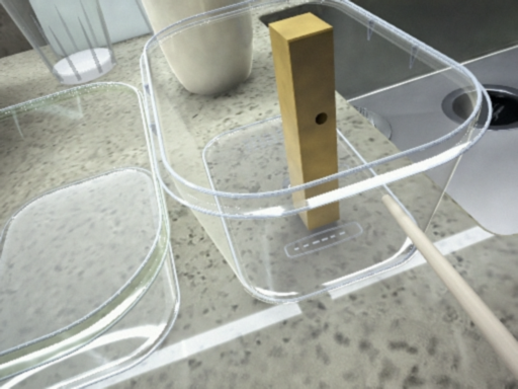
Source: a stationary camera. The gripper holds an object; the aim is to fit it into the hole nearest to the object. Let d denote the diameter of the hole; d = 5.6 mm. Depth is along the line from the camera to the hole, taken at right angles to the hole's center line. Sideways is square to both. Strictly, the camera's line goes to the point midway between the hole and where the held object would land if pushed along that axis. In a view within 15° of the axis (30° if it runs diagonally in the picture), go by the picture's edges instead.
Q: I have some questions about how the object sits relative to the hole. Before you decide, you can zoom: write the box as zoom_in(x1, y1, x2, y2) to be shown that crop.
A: zoom_in(260, 80, 450, 270)
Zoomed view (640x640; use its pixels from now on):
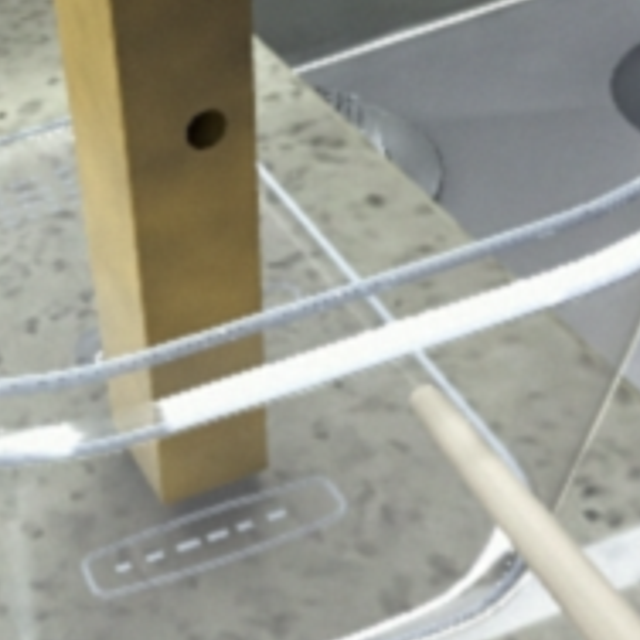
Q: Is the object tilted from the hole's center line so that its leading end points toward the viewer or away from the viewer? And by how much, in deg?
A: toward, 2°
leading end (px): (419, 391)
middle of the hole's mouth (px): (206, 129)
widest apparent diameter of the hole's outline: 46 px
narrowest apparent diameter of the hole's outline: 34 px
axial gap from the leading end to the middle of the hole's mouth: 55 mm
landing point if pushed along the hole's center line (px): (186, 136)
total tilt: 3°
